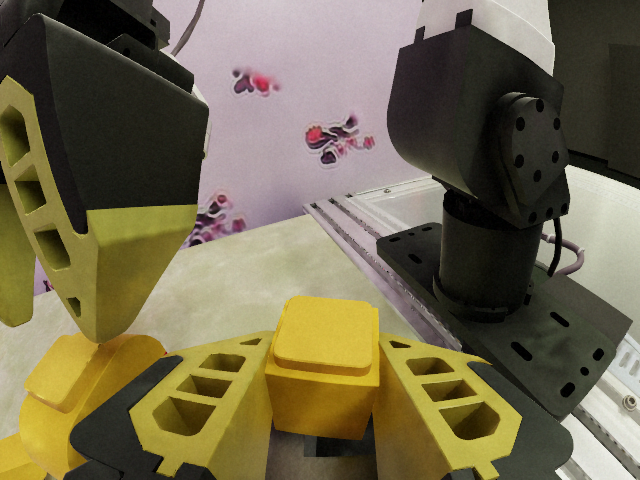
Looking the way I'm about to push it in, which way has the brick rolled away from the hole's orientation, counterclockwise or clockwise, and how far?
Clockwise, 6°.
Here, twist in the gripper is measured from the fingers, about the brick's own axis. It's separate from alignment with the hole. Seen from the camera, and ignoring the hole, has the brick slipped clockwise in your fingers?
Yes
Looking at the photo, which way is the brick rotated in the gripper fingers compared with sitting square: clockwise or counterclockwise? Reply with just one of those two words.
clockwise
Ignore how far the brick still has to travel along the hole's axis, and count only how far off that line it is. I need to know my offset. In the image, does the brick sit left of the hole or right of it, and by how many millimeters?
Left of it, 7.5 mm
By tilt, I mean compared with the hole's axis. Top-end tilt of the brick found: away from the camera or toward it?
The top end is tilted 3° toward the camera.
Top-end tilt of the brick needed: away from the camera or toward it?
The top end needs tilting 3° away from the camera.
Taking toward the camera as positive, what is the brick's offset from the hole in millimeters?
-8.7 mm
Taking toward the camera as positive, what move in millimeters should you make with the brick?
8.7 mm
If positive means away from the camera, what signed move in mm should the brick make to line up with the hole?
-8.7 mm
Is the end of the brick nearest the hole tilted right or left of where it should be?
left
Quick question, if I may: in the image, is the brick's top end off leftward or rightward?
It is off 9° rightward.
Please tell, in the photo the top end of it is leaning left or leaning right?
right
